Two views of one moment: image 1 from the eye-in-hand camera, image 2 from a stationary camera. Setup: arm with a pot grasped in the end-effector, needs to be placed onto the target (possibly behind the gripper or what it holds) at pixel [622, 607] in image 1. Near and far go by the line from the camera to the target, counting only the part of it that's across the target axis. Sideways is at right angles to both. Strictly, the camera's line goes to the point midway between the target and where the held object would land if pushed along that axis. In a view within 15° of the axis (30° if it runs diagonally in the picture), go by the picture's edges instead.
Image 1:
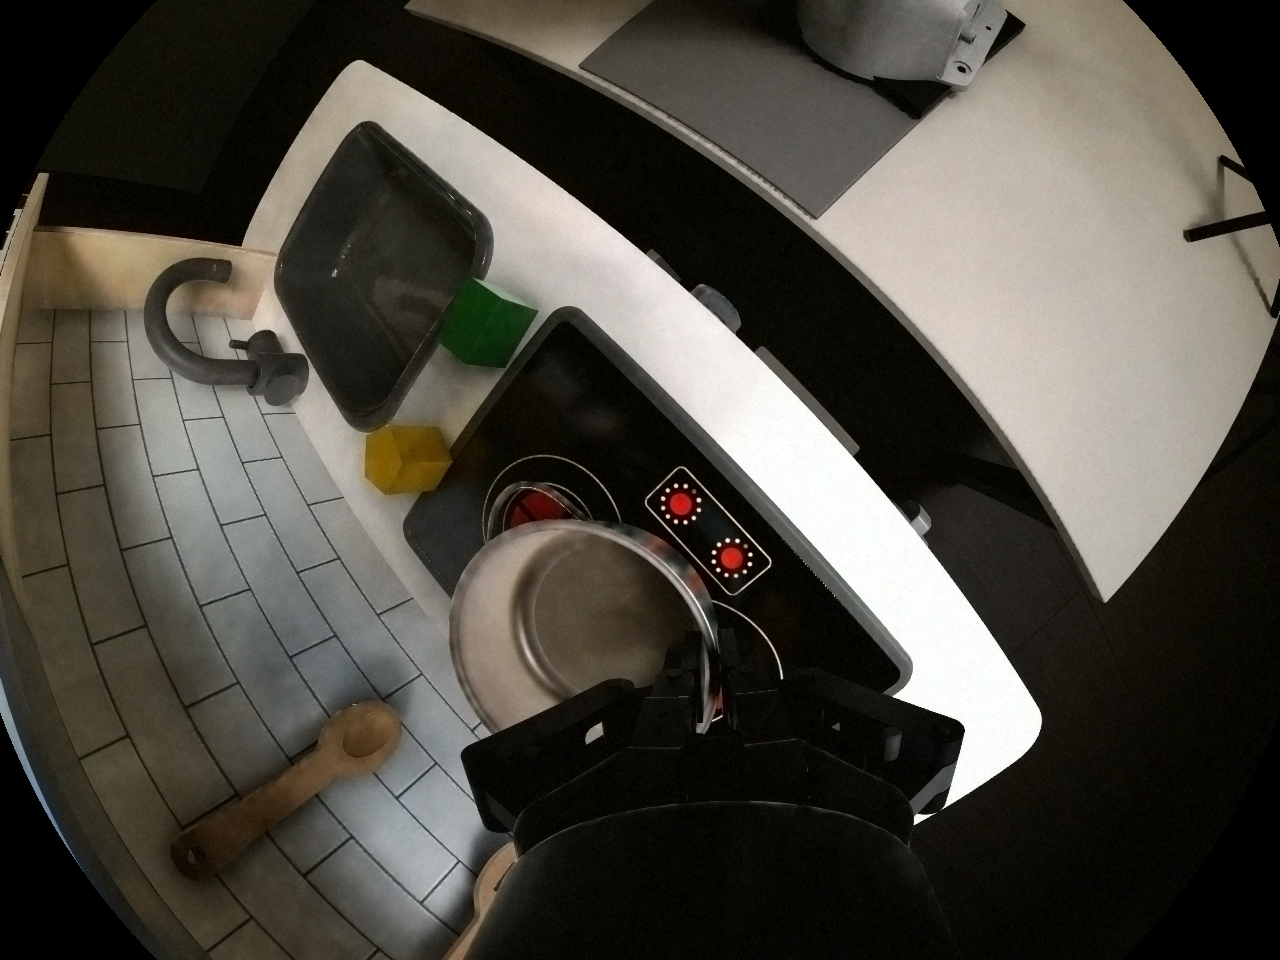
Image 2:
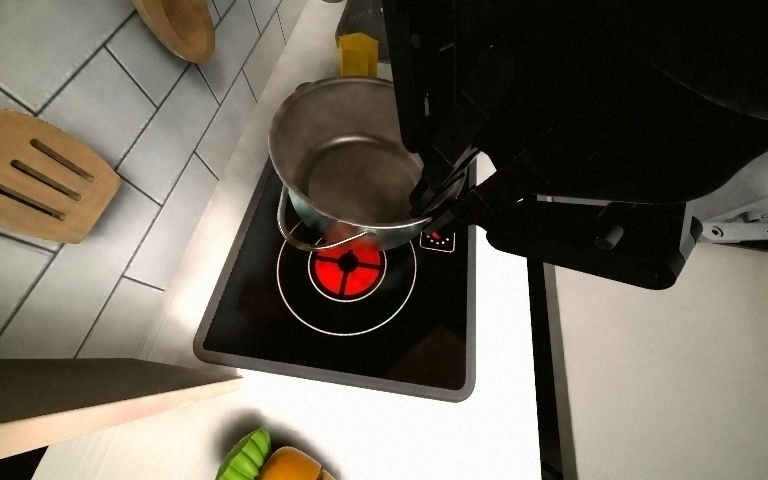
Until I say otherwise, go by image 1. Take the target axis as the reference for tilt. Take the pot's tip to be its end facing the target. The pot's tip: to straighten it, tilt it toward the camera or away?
Toward, by 7.1°.

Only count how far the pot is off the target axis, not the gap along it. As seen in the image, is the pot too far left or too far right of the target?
Too far right

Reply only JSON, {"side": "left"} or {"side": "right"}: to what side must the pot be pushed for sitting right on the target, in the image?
{"side": "left"}
